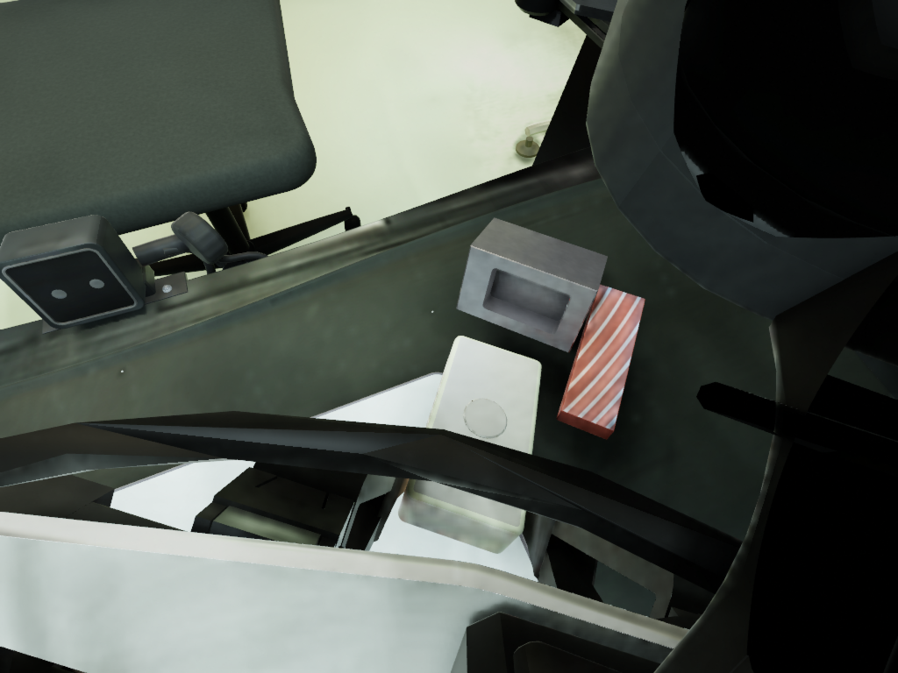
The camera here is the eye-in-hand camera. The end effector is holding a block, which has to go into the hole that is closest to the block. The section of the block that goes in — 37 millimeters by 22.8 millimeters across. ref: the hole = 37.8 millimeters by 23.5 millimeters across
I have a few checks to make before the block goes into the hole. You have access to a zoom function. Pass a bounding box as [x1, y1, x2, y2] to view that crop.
[330, 170, 690, 530]
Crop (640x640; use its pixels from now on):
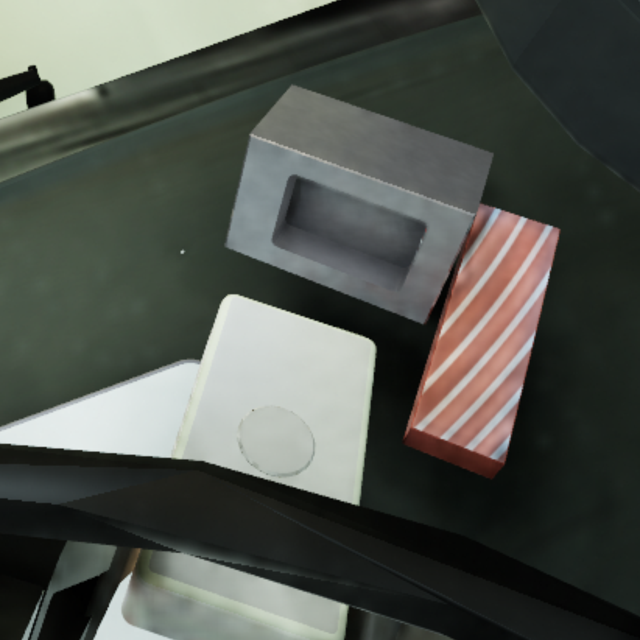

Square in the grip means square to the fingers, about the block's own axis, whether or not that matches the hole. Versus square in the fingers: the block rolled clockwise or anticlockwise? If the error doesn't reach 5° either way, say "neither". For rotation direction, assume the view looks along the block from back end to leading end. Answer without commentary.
neither

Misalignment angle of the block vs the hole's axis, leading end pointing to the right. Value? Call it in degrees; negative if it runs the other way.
-10

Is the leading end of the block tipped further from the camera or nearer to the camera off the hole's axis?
Nearer

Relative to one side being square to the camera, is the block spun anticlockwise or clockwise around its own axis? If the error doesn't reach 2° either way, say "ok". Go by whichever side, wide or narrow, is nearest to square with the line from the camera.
Clockwise

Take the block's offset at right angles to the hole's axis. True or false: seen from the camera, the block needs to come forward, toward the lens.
True

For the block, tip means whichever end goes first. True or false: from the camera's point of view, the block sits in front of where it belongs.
False

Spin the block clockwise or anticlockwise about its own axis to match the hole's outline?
Anticlockwise

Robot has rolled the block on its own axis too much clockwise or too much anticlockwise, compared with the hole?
clockwise

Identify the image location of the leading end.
(290, 342)

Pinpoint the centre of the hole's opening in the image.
(345, 234)

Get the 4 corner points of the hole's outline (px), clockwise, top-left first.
(289, 172), (429, 223), (399, 294), (270, 244)

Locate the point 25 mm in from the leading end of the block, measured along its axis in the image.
(269, 426)

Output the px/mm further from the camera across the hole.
3.2

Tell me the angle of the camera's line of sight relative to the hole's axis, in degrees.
33

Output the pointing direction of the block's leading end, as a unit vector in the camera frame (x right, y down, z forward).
[0.24, -0.69, 0.68]

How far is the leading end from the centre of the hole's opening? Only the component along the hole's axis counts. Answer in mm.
37.4 mm

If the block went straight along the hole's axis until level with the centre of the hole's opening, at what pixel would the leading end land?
(332, 261)
